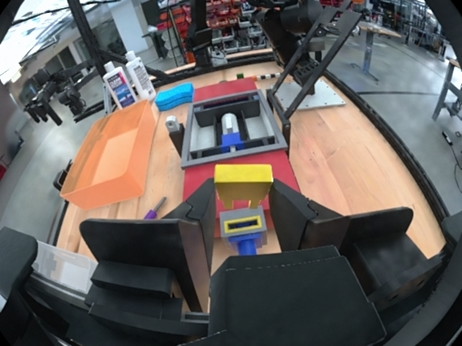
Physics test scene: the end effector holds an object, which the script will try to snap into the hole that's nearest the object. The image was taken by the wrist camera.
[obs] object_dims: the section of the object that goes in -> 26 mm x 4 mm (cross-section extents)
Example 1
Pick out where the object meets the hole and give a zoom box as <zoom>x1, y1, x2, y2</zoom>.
<zoom>170, 130, 310, 270</zoom>
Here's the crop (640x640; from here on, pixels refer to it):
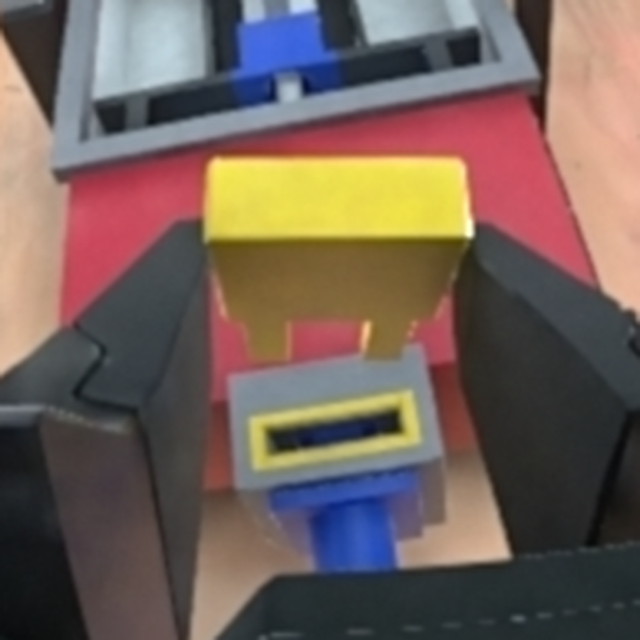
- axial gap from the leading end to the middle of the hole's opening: 28.0 mm
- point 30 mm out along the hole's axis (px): (311, 363)
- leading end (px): (325, 357)
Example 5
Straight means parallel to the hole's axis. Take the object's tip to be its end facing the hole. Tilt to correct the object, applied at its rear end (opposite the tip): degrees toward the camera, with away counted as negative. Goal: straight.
-12.9°
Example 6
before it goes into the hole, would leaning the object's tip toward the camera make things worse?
no
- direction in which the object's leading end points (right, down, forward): [0.02, 0.47, 0.88]
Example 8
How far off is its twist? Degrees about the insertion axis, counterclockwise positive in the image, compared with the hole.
-6.9
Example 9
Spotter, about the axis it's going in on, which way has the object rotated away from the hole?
Clockwise
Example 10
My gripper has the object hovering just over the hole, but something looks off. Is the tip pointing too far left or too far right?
Too far left.
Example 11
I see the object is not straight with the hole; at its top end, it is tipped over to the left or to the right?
It is tipped to the right.
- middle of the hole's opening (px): (333, 430)
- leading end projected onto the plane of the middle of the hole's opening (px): (343, 421)
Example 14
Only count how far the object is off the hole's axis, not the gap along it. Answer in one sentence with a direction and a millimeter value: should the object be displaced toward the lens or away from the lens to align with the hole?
It should be displaced 1.4 mm toward the lens.
